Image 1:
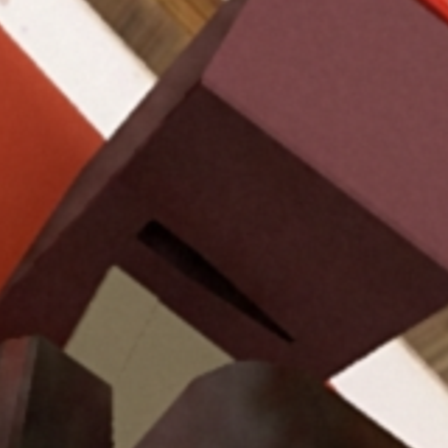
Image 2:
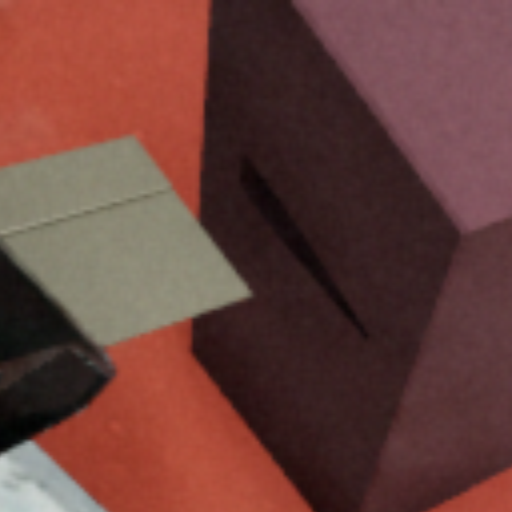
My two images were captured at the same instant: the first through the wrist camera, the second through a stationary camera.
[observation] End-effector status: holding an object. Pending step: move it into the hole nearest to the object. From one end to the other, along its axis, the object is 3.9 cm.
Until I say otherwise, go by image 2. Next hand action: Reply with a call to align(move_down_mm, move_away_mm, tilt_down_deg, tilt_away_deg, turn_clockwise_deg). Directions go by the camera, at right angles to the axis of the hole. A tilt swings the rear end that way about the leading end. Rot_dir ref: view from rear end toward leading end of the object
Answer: align(6.5, 3.1, 1, 1, 0)
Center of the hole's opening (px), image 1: [217, 284]
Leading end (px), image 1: [180, 319]
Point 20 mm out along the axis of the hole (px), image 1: [154, 421]
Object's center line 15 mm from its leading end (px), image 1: [125, 433]
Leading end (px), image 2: [194, 217]
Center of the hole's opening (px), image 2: [305, 254]
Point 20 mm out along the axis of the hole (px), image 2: [144, 310]
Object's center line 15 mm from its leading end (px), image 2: [54, 259]
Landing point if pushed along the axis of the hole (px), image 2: [289, 187]
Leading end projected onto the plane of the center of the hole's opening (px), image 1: [216, 244]
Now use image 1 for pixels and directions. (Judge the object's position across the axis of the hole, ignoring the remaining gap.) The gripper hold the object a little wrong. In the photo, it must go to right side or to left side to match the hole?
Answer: Right side
